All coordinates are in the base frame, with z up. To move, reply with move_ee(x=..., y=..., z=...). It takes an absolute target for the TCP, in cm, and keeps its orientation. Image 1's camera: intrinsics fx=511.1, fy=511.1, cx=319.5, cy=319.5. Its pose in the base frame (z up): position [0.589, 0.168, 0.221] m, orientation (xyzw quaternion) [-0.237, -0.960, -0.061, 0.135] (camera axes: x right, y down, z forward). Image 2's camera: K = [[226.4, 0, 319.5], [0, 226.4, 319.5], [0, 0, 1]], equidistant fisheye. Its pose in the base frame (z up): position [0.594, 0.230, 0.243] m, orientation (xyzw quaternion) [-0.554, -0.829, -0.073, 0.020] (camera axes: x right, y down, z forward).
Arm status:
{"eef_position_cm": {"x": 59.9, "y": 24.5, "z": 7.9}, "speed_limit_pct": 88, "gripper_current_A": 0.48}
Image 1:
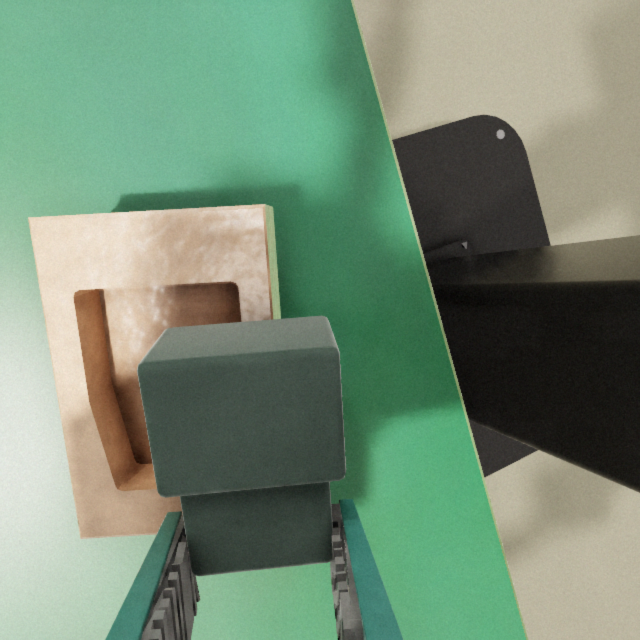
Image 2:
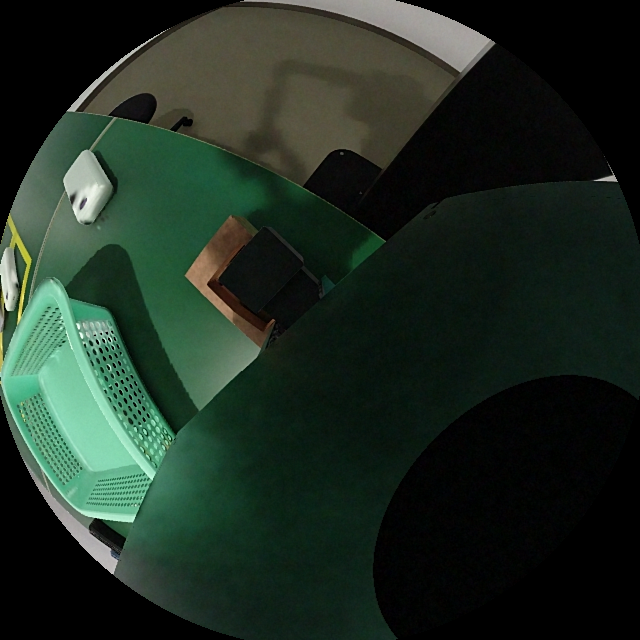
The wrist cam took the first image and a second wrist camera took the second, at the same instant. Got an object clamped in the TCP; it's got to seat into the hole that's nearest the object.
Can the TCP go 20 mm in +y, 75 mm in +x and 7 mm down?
move_ee(x=67.4, y=26.5, z=7.2)
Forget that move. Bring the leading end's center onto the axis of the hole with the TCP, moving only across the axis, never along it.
move_ee(x=61.9, y=22.6, z=7.3)
